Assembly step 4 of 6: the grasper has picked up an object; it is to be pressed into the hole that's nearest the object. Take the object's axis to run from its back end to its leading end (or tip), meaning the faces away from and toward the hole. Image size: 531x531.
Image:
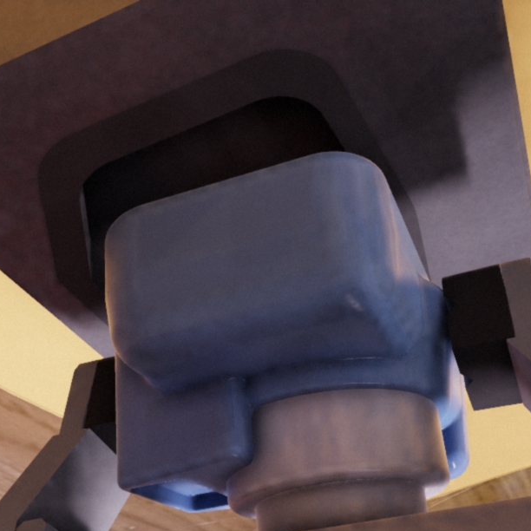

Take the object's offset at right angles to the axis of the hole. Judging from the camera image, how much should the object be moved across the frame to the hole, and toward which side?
5.7 mm toward the left

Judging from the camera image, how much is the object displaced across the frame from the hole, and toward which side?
5.7 mm toward the right

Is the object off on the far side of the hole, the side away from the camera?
No

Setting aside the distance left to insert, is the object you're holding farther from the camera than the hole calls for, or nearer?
Nearer

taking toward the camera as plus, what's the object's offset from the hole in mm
+10.5 mm

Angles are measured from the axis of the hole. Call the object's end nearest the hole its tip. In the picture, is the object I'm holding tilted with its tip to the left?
No

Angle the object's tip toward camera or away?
away

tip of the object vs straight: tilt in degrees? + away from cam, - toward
-9.9°

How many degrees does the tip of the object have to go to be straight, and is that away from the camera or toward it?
9.9°, away from the camera
